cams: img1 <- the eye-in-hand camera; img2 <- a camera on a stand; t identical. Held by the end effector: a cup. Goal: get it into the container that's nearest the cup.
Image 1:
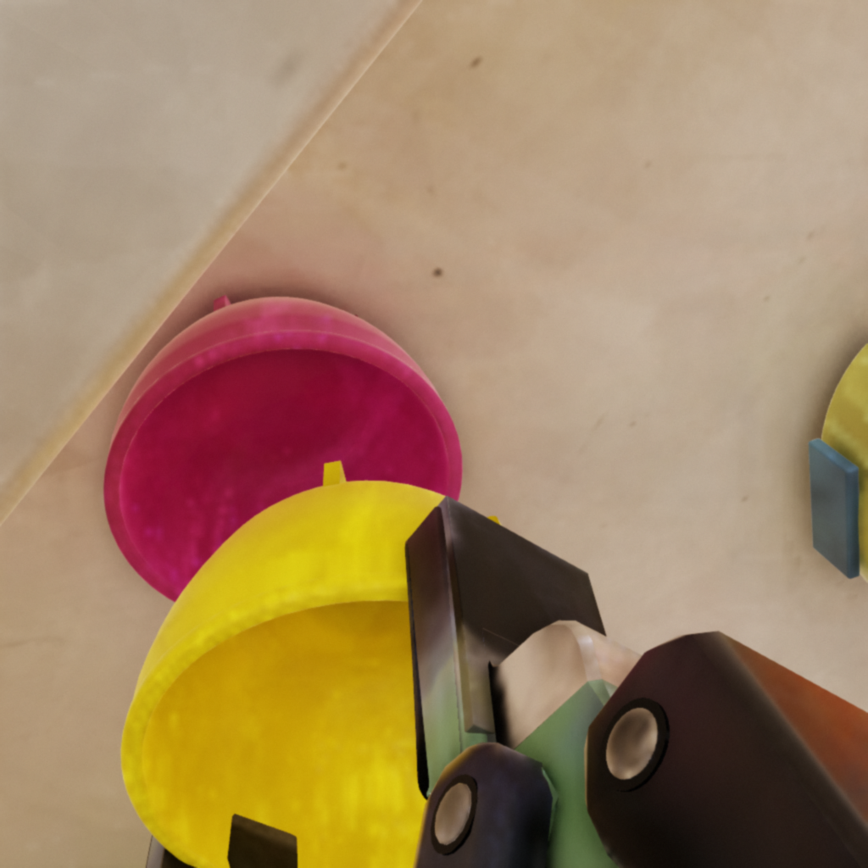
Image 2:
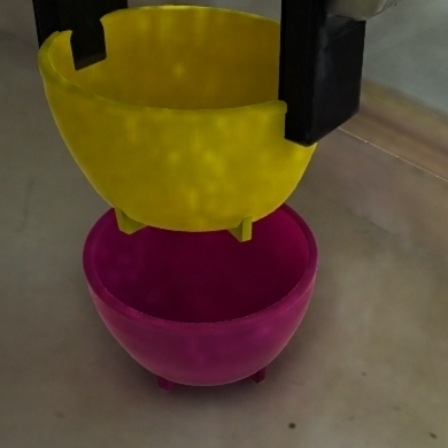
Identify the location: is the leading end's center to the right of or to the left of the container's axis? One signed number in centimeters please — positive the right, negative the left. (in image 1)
0.86
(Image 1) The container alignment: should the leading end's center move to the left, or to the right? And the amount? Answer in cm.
0.86 cm left
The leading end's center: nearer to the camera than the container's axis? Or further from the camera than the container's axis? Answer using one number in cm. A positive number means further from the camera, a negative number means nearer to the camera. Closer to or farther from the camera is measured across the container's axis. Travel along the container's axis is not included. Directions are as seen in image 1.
0.09
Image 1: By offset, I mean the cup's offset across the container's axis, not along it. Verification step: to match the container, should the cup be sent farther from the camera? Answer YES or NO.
NO
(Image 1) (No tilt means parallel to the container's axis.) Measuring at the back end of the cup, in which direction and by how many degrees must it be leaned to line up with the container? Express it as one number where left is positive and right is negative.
-7°
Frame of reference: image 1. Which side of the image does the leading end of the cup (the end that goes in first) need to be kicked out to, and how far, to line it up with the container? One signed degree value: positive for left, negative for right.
7°
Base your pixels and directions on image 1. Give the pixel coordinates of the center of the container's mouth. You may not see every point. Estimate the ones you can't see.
(290, 495)
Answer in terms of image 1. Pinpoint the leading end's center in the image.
(364, 579)
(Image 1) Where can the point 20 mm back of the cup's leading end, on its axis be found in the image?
(368, 680)
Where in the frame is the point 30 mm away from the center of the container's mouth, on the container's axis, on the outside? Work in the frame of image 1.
(311, 619)
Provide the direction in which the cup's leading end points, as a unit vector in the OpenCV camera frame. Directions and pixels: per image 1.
[-0.08, -0.55, 0.83]
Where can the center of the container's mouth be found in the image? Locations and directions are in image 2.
(203, 247)
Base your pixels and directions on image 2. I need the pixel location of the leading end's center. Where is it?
(198, 196)
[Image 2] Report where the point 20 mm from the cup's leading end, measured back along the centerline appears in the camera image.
(194, 117)
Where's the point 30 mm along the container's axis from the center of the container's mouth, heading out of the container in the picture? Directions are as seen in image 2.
(197, 150)
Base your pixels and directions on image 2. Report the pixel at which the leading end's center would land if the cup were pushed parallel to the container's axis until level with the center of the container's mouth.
(203, 270)
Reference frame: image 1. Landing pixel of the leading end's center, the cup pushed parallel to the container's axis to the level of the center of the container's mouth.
(342, 488)
